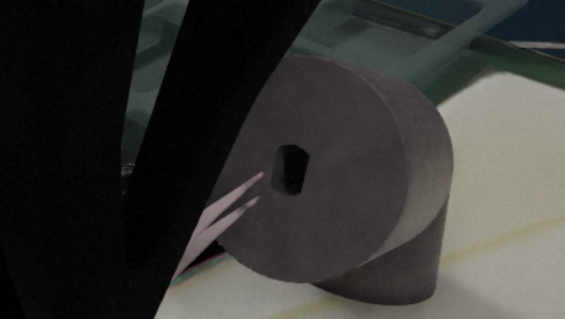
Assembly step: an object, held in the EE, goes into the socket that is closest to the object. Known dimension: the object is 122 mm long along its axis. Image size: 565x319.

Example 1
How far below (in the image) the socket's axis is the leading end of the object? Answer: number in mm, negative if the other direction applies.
2.3

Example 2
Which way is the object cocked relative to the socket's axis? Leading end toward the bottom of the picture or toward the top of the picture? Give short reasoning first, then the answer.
Leading end at [260, 186]
20 mm back along its center line: [215, 219]
If it were straight, that would be at [211, 193]
The difference has a component of 26.9 px toward the bottom of the picture
At about 5.75 px/mm, that's 26.9 / 5.75 = 4.7 mm
Its back end leans asin(4.7 / 20) = 14° that way, so its leading end points toward the top of the picture
Answer: Up

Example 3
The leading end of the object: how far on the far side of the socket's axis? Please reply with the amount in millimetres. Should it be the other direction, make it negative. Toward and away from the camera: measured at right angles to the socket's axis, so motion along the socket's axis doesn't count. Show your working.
Leading end at [260, 186], socket at [289, 170]
Gap along the axis ≈ 0.9 mm
Pushed straight in, it lands at [262, 185]
Its miss has a component of 28.8 px to the far side
Scale that way ≈ 4.74 px/mm
Offset = 28.8 / 4.74 = 6.1 mm
Answer: 6.1

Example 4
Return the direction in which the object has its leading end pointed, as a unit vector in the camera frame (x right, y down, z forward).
[0.52, -0.29, 0.80]

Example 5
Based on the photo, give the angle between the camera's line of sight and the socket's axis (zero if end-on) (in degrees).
23
